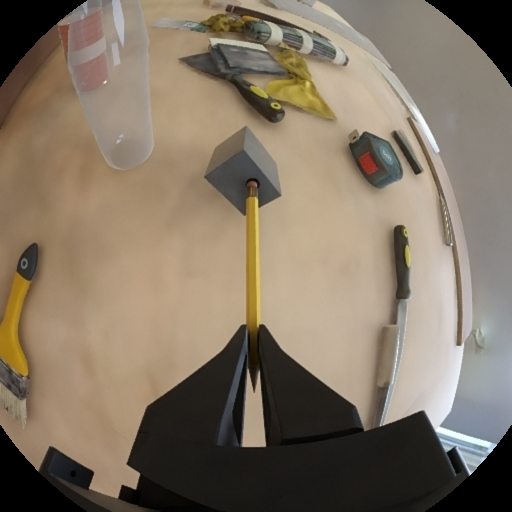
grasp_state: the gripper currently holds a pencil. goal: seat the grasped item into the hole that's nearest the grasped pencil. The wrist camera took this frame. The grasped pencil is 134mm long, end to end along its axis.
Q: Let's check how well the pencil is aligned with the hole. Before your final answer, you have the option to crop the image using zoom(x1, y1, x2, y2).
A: zoom(180, 140, 280, 240)
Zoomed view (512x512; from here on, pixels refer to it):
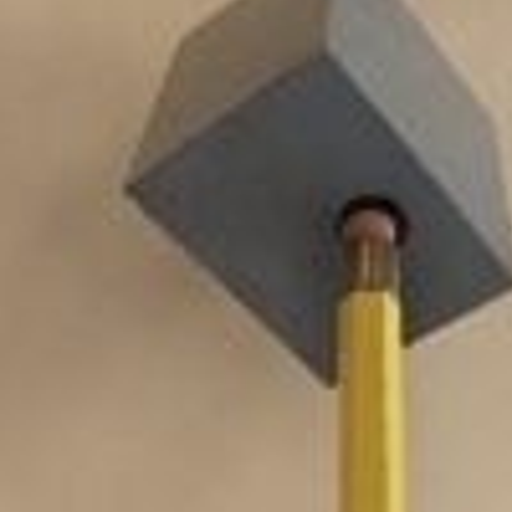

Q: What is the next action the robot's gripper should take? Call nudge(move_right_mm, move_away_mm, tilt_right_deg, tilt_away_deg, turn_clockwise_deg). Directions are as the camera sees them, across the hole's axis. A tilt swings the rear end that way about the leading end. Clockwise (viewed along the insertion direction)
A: nudge(0.4, 0.9, -1, -17, 0)
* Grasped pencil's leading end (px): (369, 225)
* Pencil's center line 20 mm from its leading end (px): (369, 343)
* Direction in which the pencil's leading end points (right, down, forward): [-0.01, -0.94, 0.34]
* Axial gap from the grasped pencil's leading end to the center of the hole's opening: 0.001 m
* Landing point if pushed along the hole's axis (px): (369, 221)
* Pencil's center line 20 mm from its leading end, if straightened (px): (367, 311)
